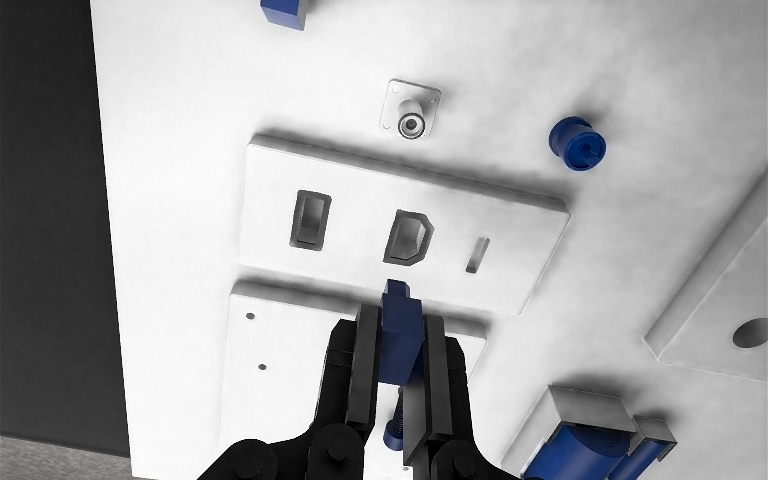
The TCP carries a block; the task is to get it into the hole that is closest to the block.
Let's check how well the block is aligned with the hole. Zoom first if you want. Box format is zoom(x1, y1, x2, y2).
zoom(270, 150, 520, 400)
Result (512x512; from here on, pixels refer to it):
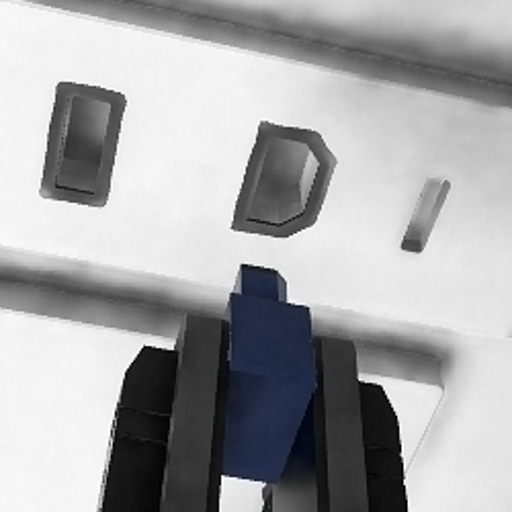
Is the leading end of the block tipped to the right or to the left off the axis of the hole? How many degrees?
0 degrees
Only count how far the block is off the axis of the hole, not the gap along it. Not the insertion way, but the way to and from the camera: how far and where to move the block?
6 mm closer to the camera
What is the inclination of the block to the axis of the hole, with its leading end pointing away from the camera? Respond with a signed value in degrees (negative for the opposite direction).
-1
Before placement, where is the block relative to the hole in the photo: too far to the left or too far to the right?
It's too far to the left.
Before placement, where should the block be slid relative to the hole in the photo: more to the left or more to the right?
It should be slid more to the right.
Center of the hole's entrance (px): (284, 185)
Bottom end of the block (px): (253, 306)
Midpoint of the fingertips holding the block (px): (252, 401)
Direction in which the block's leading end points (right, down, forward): [0.01, -0.55, 0.84]
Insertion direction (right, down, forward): [0.00, -0.53, 0.85]
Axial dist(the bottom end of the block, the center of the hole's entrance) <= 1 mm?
No
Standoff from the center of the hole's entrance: 2.6 cm
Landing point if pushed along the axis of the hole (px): (250, 215)
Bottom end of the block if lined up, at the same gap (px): (292, 274)
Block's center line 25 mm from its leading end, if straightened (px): (256, 420)
